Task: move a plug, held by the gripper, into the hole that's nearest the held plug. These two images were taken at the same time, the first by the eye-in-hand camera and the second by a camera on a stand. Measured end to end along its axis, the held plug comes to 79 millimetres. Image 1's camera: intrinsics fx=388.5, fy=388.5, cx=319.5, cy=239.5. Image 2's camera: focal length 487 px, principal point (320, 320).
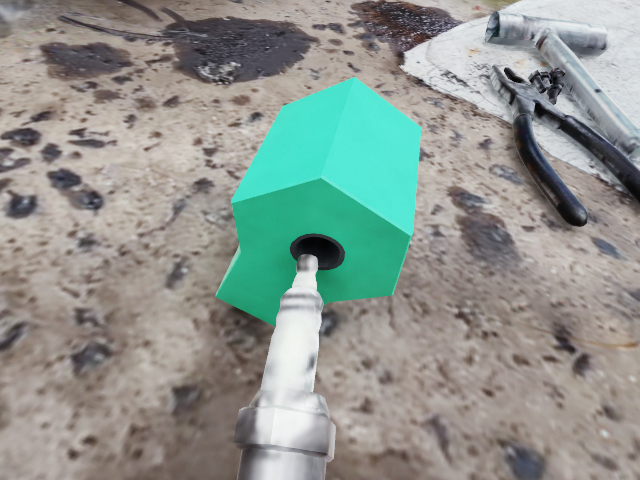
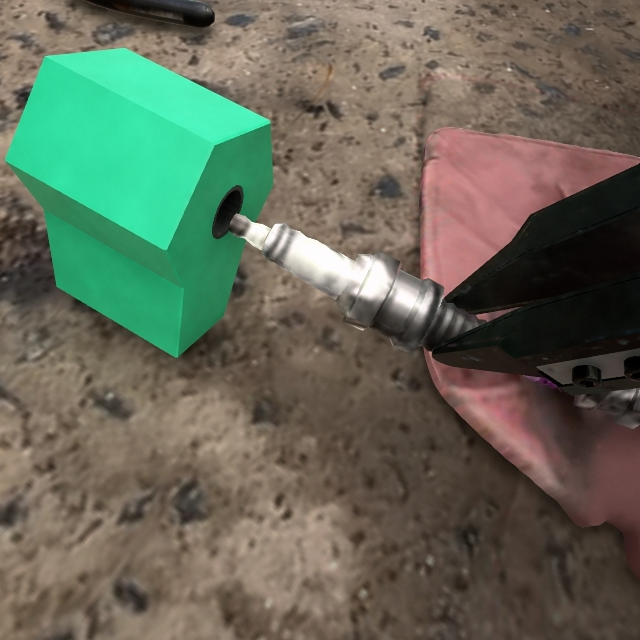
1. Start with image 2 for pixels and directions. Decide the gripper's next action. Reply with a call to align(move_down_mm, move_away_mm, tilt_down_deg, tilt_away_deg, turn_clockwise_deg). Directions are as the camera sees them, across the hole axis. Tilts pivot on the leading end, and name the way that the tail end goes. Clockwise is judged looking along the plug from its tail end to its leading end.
align(-1.8, 0.7, 2, -10, 0)
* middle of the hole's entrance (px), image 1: (317, 252)
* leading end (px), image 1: (308, 259)
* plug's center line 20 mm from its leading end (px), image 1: (296, 330)
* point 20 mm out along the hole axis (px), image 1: (299, 315)
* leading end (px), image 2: (232, 222)
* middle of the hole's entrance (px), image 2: (228, 212)
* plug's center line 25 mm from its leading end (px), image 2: (315, 263)
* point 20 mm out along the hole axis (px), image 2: (290, 246)
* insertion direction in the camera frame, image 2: [-0.87, -0.48, 0.14]
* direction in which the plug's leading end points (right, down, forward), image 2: [-0.89, -0.45, -0.03]
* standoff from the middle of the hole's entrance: 2.7 mm
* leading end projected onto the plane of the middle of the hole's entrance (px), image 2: (224, 217)
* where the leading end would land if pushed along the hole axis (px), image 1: (310, 251)
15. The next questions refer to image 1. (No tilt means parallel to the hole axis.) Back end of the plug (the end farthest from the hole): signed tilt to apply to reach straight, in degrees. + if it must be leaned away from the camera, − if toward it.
-7°
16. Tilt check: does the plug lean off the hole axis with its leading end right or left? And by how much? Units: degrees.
left, 7 degrees
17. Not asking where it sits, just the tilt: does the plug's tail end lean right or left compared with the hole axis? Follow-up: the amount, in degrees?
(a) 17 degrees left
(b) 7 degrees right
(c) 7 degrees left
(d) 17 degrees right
b
